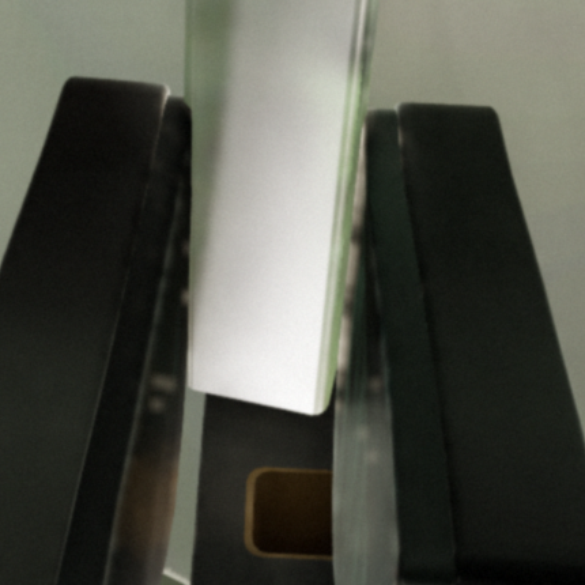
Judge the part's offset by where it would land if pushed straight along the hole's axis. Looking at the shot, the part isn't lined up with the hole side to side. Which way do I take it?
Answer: Right
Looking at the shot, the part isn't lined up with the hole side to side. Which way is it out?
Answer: Left
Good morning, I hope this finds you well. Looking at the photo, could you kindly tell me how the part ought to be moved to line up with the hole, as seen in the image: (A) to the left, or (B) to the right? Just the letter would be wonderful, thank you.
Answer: B
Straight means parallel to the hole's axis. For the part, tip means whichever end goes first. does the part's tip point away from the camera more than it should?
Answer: yes
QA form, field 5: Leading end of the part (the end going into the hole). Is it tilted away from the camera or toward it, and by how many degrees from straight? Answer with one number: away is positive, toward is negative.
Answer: 6°
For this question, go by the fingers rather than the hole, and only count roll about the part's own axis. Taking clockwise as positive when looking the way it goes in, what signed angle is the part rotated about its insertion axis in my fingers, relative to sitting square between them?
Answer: 11°
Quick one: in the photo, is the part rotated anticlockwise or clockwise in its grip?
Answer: It's rotated clockwise in its grip.
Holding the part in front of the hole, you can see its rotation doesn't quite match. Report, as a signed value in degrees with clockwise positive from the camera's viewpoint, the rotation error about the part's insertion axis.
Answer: +11 degrees
